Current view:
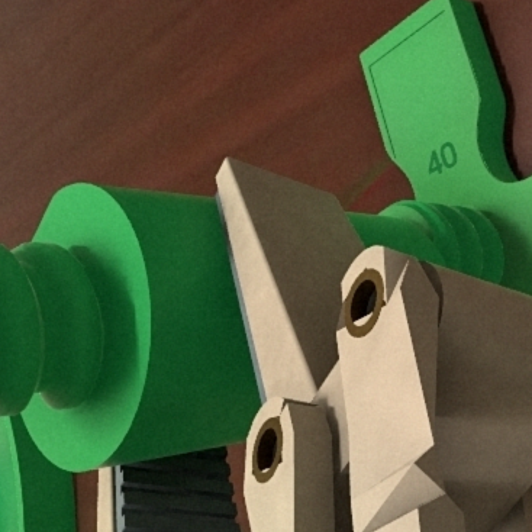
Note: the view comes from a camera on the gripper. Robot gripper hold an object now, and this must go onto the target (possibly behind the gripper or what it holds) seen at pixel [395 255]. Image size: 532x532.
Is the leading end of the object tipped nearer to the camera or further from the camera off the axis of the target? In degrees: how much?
1° further

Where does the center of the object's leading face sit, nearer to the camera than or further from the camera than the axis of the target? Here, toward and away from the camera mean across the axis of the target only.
Further

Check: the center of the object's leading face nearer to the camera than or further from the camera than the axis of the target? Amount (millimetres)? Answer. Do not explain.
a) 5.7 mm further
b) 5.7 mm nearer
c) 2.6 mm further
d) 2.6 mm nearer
c

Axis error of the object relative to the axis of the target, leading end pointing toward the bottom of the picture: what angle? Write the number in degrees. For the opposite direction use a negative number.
0

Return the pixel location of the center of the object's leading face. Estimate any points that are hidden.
[377, 314]

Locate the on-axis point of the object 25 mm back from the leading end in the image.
[287, 317]

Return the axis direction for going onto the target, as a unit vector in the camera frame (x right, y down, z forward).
[0.66, 0.05, 0.75]

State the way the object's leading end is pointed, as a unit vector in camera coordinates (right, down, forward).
[0.64, 0.05, 0.76]

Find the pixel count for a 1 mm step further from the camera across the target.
3.5

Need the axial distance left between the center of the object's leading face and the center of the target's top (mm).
3.0

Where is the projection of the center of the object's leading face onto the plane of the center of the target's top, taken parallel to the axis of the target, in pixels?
[386, 314]

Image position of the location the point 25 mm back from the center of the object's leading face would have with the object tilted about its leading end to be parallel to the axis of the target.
[286, 318]
